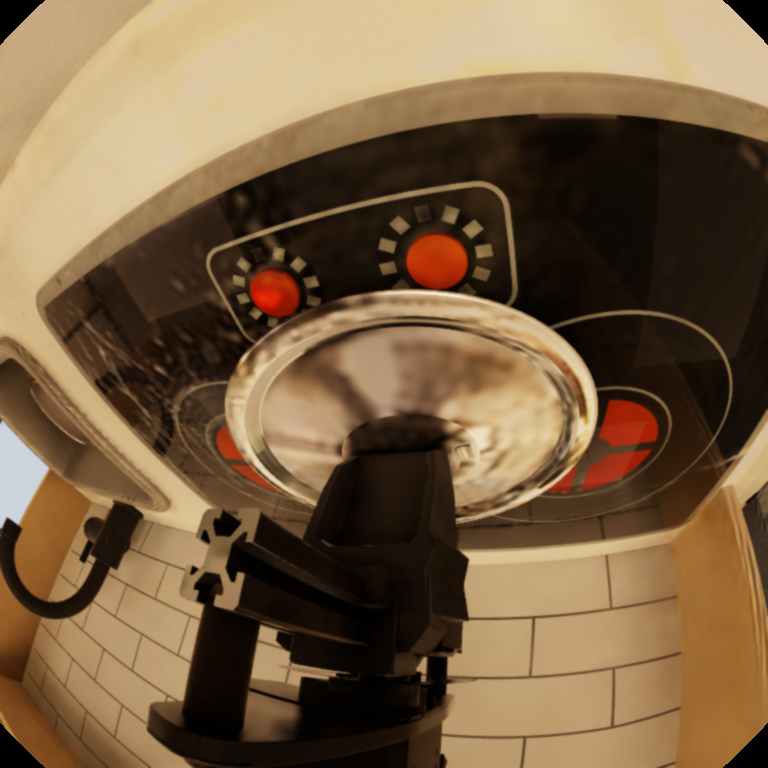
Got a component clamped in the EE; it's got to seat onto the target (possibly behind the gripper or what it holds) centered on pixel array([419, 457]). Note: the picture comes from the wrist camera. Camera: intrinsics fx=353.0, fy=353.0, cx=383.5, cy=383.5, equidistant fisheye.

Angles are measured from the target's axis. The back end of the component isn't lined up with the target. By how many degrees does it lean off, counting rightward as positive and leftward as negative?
+5°

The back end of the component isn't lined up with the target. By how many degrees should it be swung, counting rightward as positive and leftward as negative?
-5°

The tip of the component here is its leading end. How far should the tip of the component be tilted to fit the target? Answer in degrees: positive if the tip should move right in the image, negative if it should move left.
+5°

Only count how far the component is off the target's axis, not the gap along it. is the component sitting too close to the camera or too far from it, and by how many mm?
too close to the camera, 18 mm

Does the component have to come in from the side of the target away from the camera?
No

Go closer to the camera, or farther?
Farther.

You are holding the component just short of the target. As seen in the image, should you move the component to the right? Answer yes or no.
Yes

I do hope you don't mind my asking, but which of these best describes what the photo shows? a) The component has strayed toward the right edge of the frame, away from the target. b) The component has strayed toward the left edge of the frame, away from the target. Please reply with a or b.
b
